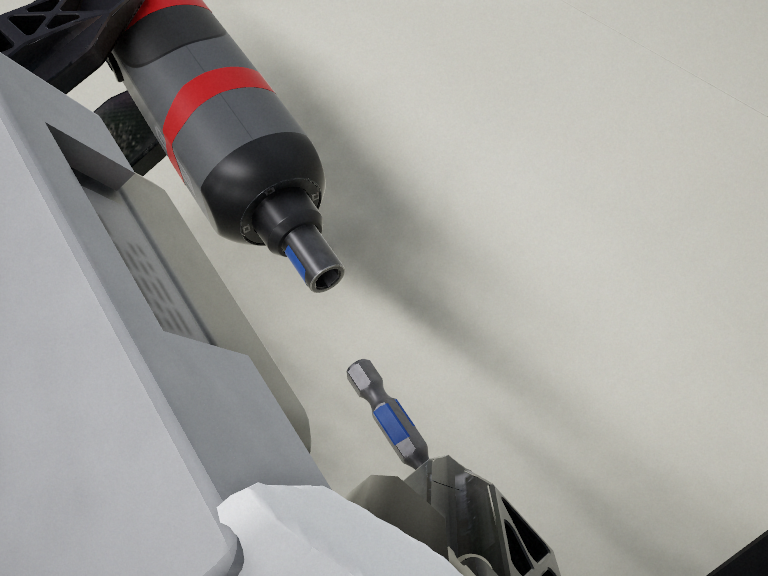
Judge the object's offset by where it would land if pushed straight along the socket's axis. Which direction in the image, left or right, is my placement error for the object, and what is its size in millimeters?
Left, 6 mm
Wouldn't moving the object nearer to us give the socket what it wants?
Yes
